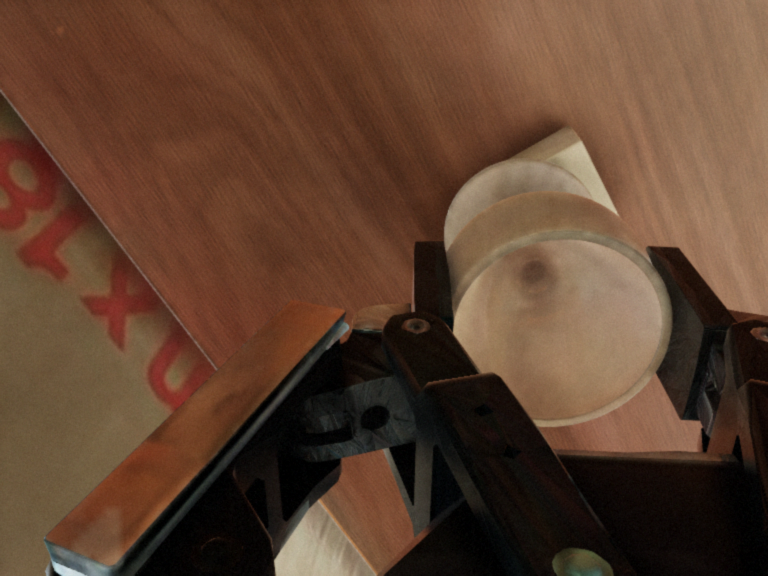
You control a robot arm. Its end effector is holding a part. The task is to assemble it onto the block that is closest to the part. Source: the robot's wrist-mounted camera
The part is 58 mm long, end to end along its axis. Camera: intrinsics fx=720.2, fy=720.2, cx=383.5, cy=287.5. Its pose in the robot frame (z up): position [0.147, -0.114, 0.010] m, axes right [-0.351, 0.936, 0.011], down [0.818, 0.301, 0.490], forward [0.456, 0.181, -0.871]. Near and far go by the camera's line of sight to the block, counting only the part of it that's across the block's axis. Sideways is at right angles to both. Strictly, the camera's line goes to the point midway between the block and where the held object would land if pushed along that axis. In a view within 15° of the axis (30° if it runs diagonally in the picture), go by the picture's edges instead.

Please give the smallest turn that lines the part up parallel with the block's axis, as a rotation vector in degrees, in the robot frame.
[-4, 2, 0]

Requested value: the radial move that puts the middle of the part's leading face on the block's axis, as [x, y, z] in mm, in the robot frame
[-7.5, 8.0, 0.0]

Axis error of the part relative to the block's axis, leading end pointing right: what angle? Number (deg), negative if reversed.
1.0

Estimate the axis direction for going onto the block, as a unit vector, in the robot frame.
[0.00, 0.00, -1.00]

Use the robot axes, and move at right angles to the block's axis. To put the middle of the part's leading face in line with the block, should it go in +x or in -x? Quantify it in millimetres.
-x, 8 mm

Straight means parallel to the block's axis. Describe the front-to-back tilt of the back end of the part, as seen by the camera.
Leaning toward the camera

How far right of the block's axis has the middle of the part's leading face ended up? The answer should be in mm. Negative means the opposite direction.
-11

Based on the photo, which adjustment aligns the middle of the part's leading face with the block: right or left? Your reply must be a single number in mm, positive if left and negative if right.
-11

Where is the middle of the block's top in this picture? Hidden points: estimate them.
[555, 210]

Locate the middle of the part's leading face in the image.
[519, 230]

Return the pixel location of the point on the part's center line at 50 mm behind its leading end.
[550, 318]

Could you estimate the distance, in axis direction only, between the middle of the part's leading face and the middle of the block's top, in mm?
4 mm

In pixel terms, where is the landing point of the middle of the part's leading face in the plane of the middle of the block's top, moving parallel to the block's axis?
[517, 224]
